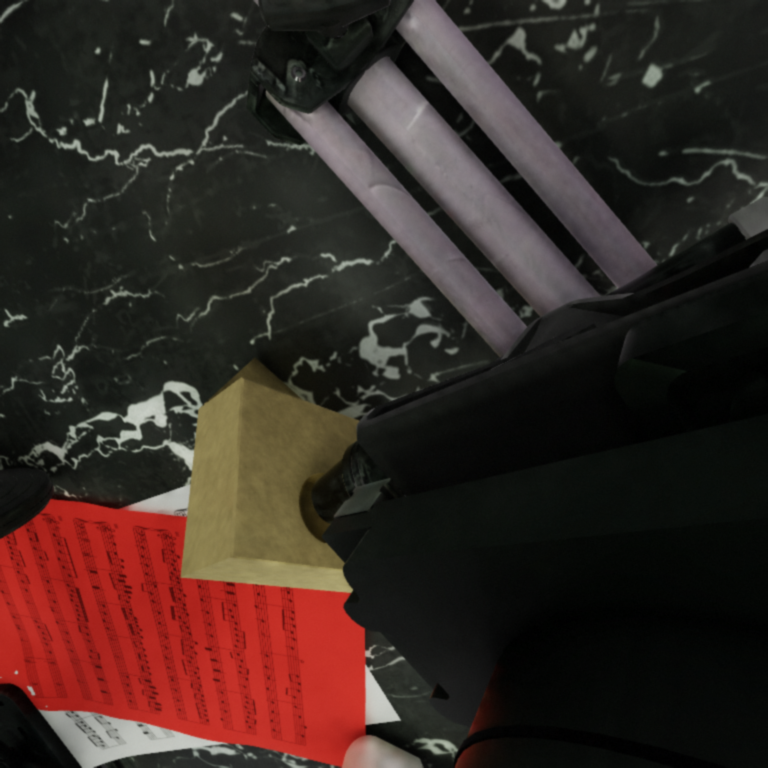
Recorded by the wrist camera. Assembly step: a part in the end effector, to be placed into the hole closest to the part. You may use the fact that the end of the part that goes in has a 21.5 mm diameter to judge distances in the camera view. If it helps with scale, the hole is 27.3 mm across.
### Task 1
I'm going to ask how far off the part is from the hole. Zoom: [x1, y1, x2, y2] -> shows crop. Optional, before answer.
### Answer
[270, 440, 410, 580]
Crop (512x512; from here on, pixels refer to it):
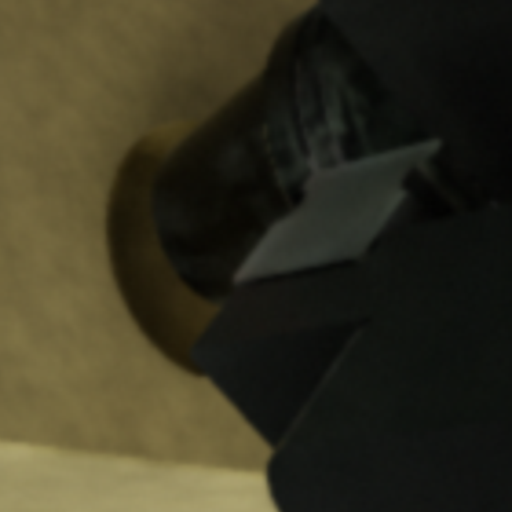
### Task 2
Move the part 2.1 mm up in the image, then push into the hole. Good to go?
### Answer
No. That move goes the wrong way. Swing the part's tail end 2° down in the image and 4° closer to the camera, pivoting on its leading end. Shift the part 2.1 mm down in the image. Then slide it straight in.
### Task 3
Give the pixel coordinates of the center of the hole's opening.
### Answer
[212, 247]
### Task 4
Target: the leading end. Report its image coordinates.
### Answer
[208, 226]
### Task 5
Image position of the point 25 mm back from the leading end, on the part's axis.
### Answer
[384, 140]
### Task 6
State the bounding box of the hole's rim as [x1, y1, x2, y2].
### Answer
[106, 120, 309, 381]
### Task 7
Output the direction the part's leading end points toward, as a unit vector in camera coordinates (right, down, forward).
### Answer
[-0.73, 0.44, 0.52]
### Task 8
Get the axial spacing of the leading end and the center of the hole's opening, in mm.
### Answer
1.6 mm
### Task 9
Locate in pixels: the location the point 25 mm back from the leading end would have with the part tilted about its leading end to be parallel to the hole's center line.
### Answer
[377, 153]
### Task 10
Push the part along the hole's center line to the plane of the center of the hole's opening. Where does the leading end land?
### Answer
[198, 231]
